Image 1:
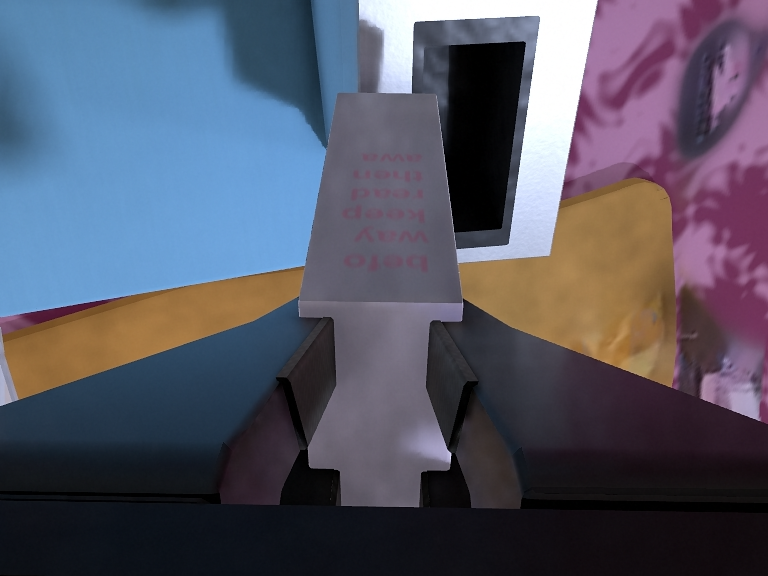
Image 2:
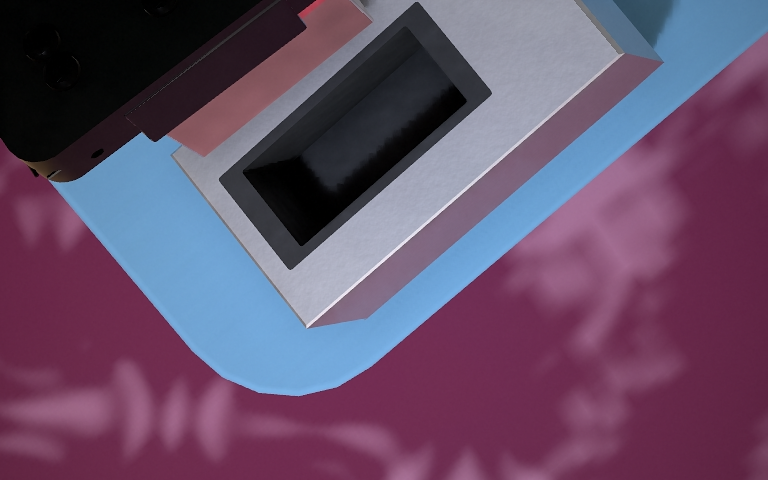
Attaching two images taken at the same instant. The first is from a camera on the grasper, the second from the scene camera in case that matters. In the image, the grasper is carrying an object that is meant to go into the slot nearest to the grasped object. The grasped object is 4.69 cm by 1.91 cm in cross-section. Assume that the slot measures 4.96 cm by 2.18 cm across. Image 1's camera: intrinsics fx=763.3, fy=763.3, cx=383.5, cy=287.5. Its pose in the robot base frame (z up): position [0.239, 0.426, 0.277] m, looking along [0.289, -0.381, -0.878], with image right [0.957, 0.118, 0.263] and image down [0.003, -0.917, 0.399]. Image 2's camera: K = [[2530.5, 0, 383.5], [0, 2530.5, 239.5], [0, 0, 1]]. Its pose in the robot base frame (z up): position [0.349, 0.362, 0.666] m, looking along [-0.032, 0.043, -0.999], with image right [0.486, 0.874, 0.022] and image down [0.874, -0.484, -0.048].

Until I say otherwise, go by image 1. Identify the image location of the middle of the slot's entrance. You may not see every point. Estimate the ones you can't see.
(466, 146)
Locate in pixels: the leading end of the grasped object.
(385, 201)
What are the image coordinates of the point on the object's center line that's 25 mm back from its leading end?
(384, 265)
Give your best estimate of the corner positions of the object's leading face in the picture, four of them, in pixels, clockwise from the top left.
(336, 91), (436, 92), (426, 295), (342, 294)
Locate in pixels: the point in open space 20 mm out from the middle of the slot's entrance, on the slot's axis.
(486, 196)
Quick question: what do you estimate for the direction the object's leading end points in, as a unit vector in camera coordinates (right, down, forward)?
[0.01, -0.56, 0.83]
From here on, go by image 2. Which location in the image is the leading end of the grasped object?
(264, 56)
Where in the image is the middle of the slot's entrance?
(353, 137)
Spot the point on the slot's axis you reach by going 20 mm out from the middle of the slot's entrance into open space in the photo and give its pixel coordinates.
(324, 135)
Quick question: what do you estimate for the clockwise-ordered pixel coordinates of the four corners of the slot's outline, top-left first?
(241, 171), (405, 25), (467, 101), (301, 247)
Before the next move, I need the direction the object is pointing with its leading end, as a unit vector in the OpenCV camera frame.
[0.27, 0.17, 0.95]
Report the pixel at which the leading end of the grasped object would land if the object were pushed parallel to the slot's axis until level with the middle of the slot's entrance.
(294, 60)
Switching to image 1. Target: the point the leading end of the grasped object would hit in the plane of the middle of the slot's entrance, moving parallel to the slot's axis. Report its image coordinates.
(374, 151)
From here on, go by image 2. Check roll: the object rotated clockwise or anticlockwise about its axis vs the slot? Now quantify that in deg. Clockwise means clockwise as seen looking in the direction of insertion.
1 degree clockwise
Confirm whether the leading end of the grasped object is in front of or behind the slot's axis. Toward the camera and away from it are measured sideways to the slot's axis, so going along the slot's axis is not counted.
behind
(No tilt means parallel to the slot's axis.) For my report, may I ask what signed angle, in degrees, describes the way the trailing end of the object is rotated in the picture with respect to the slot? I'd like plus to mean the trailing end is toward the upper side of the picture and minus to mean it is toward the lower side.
+11°
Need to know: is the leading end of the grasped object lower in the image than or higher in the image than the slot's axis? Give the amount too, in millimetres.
15.4 mm higher
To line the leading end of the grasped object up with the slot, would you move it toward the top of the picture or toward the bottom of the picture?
down
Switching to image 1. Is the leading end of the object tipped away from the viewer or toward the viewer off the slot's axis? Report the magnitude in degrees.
10 degrees away
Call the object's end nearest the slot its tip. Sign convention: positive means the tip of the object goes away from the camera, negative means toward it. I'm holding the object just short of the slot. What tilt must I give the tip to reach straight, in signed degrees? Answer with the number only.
-10
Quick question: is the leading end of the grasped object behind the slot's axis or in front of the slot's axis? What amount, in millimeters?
6.7 mm in front
